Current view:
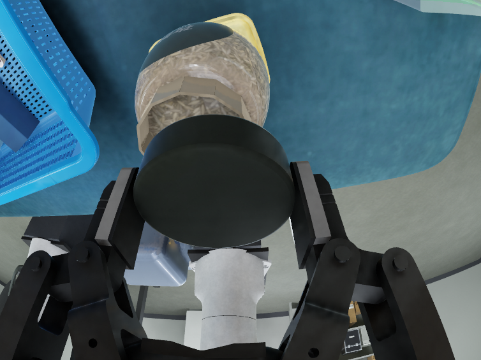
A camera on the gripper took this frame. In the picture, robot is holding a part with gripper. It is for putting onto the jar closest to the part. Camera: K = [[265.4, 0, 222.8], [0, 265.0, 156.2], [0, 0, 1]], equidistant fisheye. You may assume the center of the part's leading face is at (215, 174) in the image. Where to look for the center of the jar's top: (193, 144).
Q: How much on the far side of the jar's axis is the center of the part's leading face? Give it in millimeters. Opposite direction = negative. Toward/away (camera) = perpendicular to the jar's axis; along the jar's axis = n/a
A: 1
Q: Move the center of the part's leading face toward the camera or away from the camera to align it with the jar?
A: Toward
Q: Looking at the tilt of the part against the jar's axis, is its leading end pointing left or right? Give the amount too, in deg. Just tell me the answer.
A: 1° left
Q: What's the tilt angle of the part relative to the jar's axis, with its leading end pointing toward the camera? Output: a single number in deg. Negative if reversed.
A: 0
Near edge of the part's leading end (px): (225, 112)
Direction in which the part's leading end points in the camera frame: [0.01, -0.67, 0.75]
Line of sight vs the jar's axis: 40°
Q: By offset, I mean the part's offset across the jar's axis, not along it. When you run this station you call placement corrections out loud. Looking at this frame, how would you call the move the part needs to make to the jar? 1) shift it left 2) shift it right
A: 1
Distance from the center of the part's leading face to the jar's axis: 12 mm
